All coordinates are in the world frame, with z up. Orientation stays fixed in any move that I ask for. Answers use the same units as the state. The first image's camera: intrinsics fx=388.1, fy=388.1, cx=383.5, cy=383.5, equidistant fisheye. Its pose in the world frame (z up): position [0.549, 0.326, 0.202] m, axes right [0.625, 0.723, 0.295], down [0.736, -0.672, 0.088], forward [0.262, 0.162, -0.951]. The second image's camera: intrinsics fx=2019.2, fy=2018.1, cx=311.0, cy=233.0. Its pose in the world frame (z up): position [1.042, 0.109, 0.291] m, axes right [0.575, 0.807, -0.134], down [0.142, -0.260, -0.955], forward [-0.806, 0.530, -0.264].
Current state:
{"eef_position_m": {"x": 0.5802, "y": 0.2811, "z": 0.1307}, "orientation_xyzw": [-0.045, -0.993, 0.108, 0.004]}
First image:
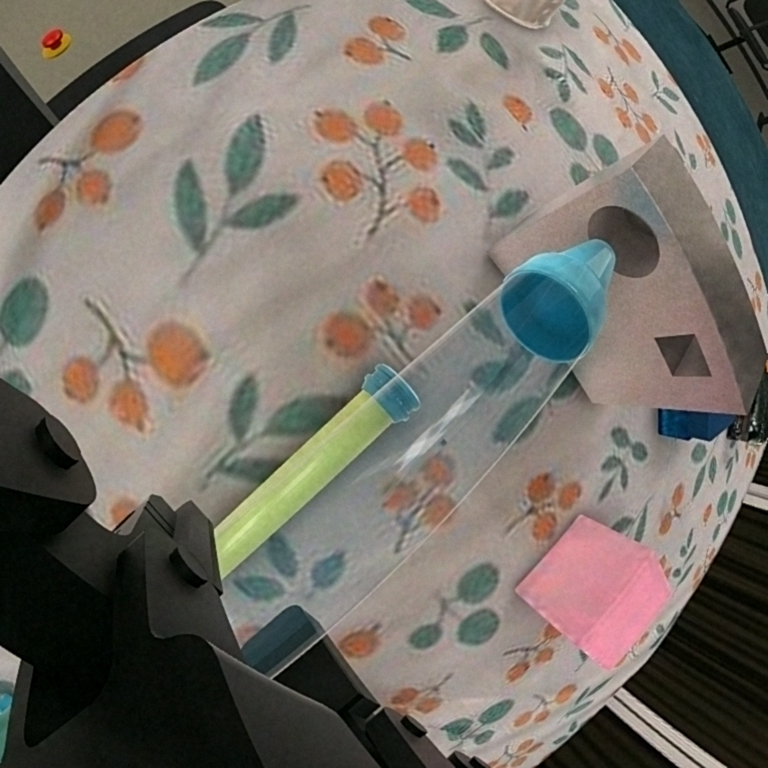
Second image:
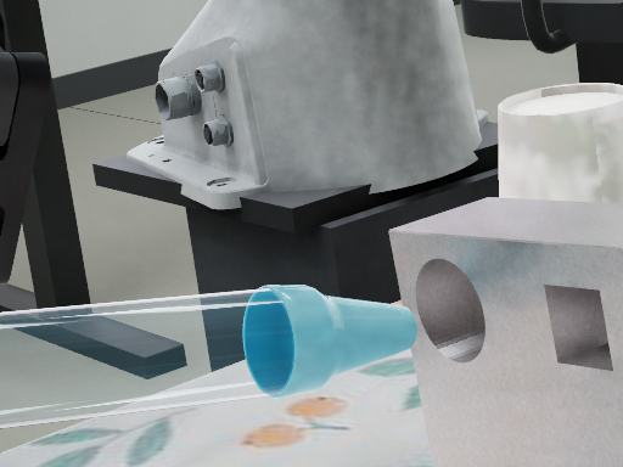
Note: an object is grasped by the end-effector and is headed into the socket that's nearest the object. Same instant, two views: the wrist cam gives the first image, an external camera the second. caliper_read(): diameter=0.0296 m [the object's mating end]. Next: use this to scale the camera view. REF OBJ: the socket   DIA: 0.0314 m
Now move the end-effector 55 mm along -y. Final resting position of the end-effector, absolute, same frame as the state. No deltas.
{"x": 0.5802, "y": 0.2261, "z": 0.1307}
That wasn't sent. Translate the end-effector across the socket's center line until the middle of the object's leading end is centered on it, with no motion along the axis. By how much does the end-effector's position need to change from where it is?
{"x": 0.0031, "y": 0.0000, "z": 0.0017}
